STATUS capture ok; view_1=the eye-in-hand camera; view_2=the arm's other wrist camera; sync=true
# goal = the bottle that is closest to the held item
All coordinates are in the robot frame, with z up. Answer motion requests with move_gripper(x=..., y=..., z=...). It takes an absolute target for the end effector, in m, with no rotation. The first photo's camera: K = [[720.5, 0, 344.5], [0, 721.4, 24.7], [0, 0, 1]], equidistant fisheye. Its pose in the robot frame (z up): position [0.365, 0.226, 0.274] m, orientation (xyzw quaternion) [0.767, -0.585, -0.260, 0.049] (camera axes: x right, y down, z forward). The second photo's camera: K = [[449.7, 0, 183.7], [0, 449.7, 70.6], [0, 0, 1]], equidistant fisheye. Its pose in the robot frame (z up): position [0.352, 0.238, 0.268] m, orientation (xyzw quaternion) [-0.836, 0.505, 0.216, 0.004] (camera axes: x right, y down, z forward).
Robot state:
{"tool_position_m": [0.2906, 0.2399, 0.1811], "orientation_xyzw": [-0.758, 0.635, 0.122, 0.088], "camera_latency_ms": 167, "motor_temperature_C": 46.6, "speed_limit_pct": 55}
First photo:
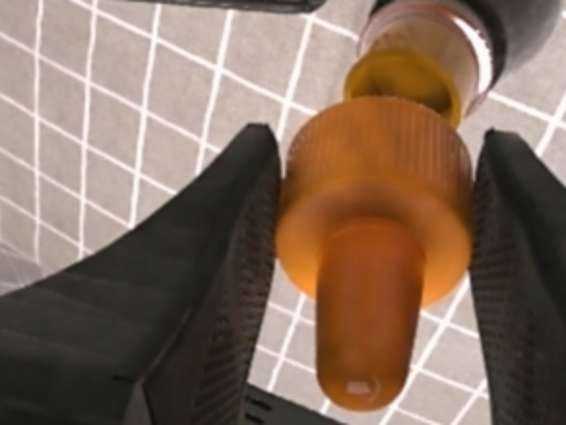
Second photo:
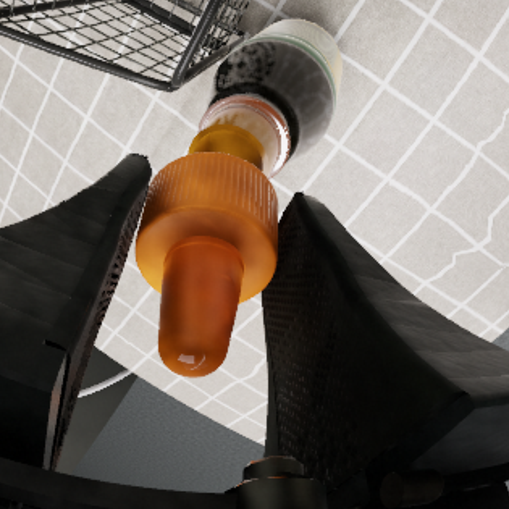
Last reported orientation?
[-0.758, 0.635, 0.122, 0.088]

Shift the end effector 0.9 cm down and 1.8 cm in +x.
move_gripper(x=0.3086, y=0.2399, z=0.1721)
